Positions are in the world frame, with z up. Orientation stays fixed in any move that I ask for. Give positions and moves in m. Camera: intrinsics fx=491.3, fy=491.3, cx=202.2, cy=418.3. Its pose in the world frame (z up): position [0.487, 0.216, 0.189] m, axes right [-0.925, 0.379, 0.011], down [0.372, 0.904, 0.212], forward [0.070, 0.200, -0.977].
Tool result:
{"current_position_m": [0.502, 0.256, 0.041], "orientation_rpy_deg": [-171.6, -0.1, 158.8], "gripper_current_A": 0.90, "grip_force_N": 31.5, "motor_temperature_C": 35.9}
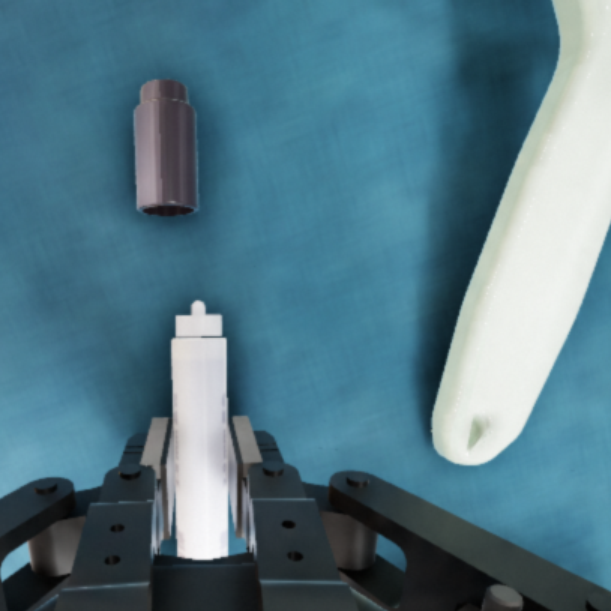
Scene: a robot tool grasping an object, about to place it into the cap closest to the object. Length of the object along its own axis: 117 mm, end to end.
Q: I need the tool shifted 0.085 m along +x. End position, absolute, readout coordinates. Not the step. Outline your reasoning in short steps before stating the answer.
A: Now at [0.502, 0.256, 0.041]
Move by [0.085, 0.000, 0.000]
x: 0.502 + 0.085 = 0.587
y: 0.256 + 0.000 = 0.256
z: 0.041 + 0.000 = 0.041
So: [0.587, 0.256, 0.041]
